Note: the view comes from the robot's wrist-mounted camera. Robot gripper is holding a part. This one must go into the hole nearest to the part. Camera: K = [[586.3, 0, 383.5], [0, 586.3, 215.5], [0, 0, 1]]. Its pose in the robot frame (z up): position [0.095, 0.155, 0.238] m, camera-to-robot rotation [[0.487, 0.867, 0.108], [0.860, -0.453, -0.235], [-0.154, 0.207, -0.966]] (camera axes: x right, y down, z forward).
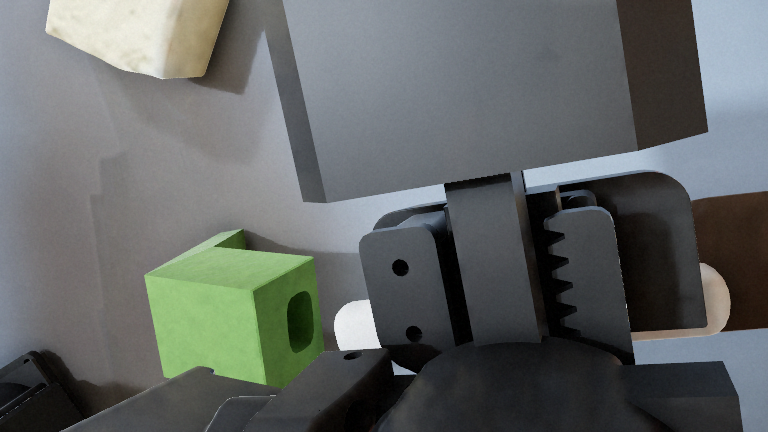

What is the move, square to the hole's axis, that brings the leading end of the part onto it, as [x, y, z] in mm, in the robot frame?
[-5.0, 0.4, 5.0]
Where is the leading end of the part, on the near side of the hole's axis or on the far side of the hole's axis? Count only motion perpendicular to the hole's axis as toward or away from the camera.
far side
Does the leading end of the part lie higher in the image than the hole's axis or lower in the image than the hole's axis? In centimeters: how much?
0.2 cm lower
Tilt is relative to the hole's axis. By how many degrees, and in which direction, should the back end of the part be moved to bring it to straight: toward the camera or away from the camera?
6°, toward the camera
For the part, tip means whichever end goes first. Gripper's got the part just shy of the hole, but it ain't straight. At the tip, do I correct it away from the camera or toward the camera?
Away
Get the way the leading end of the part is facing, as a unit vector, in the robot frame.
[-0.28, -0.95, -0.14]
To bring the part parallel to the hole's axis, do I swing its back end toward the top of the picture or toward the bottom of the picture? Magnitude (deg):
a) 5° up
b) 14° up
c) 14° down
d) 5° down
c
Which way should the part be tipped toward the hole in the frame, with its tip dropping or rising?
rising
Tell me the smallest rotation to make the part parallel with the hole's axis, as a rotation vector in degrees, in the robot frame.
[12, -2, -9]
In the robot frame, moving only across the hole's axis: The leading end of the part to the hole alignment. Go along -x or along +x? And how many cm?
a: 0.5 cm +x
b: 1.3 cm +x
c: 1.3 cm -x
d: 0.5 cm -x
d
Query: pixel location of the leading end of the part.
[337, 333]
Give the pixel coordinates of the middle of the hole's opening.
[300, 321]
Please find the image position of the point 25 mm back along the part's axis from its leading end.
[407, 326]
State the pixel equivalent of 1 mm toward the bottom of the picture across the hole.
3.0
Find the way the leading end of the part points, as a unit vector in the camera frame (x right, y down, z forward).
[-0.93, 0.15, 0.33]
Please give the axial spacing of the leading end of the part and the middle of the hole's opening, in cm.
1.1
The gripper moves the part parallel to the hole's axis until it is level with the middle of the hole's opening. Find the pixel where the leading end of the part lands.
[311, 328]
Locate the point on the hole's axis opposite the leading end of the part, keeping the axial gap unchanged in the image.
[327, 326]
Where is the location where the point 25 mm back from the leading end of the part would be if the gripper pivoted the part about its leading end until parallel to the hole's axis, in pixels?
[402, 344]
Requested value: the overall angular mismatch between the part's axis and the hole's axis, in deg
15
